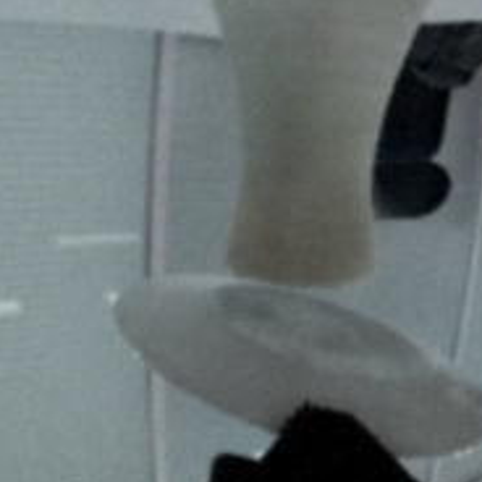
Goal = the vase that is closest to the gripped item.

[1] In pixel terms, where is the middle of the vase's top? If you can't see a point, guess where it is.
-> [299, 263]
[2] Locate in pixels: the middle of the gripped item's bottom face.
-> [318, 326]
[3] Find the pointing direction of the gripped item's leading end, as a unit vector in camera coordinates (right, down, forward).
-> [0.30, -0.95, -0.11]
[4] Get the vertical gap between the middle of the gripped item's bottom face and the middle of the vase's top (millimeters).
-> 24.6
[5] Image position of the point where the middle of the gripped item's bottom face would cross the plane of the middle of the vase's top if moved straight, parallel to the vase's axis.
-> [323, 265]
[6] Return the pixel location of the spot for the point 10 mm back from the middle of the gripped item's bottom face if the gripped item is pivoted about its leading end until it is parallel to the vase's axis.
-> [316, 349]
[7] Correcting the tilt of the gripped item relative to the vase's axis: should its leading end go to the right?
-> No
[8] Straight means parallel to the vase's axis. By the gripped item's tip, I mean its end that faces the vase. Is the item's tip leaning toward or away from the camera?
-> It's leaning away from the camera.
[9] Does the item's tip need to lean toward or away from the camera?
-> It needs to lean toward the camera.
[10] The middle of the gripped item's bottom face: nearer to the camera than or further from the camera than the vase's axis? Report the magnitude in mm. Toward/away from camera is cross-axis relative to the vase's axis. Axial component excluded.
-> Can't tell exactly from this view: somewhere between 3.0 mm nearer and 12.0 mm further. I'd look again from closer, or from another side.
